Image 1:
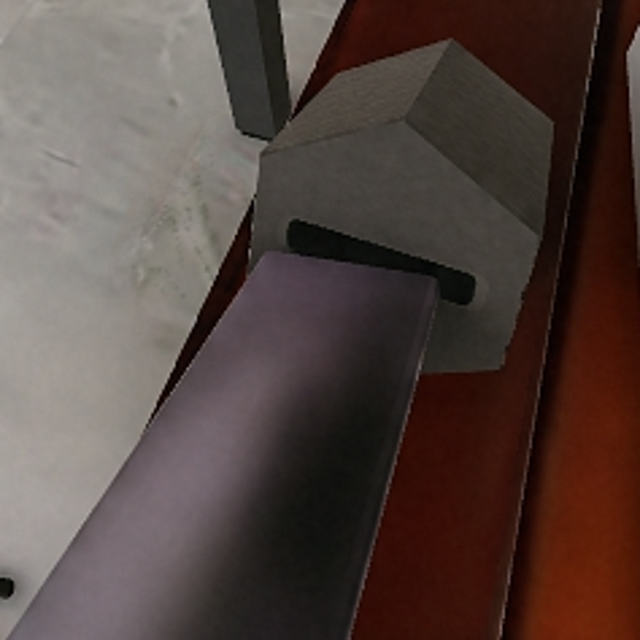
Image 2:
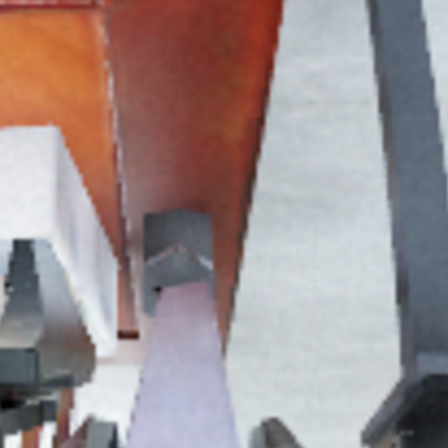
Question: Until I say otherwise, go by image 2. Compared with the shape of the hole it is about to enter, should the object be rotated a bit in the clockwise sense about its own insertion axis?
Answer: Yes
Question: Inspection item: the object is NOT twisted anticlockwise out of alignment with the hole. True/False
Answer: False
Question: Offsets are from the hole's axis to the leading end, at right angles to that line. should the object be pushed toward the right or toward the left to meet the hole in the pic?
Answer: toward the left
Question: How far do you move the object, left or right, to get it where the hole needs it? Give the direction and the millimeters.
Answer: 2.6 mm left
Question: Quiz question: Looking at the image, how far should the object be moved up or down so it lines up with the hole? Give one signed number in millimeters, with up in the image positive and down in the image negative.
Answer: -1.9 mm
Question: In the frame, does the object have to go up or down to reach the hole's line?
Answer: It has to go down in the frame.
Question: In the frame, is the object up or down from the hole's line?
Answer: It's up from the line in the frame.
